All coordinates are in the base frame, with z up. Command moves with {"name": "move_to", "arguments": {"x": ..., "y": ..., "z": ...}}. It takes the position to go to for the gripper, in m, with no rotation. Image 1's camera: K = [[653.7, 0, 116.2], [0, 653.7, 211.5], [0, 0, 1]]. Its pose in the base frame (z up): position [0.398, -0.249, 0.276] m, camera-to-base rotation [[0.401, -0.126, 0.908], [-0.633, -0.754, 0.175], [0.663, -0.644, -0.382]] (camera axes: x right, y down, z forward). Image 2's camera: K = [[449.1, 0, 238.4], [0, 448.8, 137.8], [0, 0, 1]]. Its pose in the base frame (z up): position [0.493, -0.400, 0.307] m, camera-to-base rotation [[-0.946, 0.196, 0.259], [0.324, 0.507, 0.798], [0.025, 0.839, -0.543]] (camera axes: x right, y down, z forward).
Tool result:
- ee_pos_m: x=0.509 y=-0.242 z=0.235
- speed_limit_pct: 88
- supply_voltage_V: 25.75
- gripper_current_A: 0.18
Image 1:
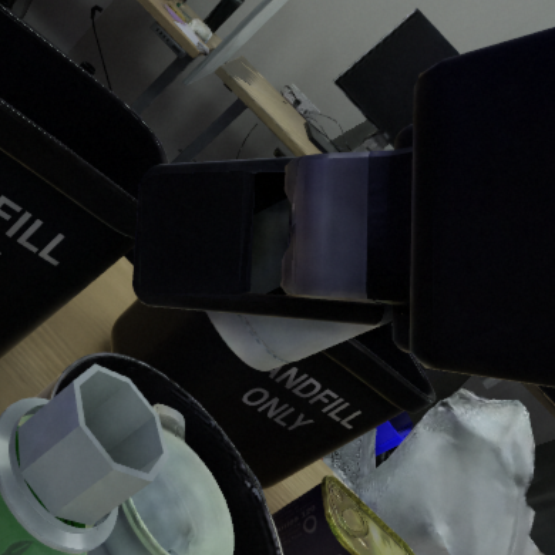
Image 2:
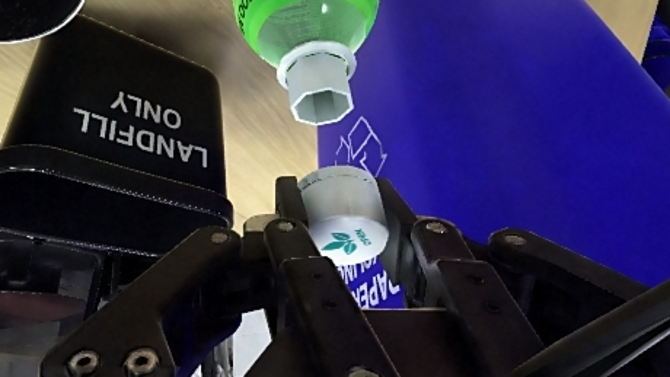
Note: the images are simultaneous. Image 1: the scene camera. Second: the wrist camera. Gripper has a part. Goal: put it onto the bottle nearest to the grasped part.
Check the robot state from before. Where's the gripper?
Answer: x=0.509 y=-0.242 z=0.235
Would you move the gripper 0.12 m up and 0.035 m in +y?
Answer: {"name": "move_to", "arguments": {"x": 0.509, "y": -0.207, "z": 0.355}}
